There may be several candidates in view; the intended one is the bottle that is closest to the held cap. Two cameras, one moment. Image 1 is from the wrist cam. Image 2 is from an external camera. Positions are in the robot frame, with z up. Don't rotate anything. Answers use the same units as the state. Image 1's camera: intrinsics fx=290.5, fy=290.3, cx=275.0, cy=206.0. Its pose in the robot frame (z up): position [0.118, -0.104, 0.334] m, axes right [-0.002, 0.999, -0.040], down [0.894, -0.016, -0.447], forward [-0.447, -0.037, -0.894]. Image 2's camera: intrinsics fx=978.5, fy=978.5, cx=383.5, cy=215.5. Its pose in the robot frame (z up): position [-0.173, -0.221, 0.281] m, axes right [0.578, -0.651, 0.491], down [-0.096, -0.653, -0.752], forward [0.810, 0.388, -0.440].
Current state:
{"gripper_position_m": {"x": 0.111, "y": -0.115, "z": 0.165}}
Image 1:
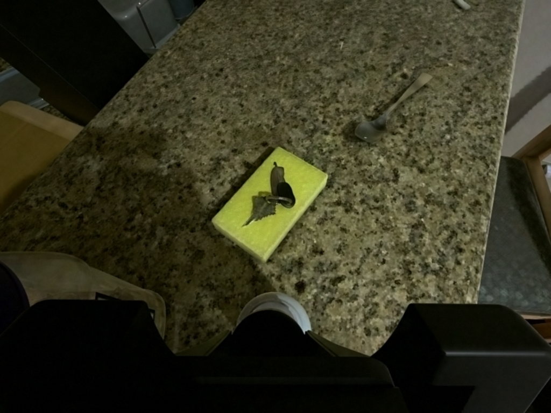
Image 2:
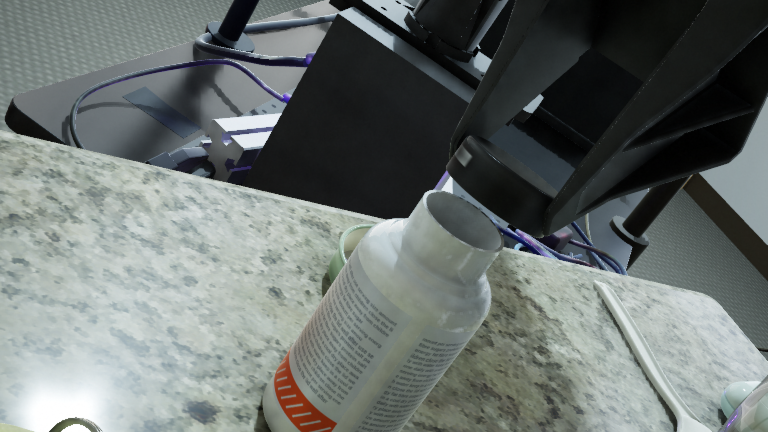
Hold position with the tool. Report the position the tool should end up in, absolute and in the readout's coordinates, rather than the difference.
{"x": 0.111, "y": -0.115, "z": 0.165}
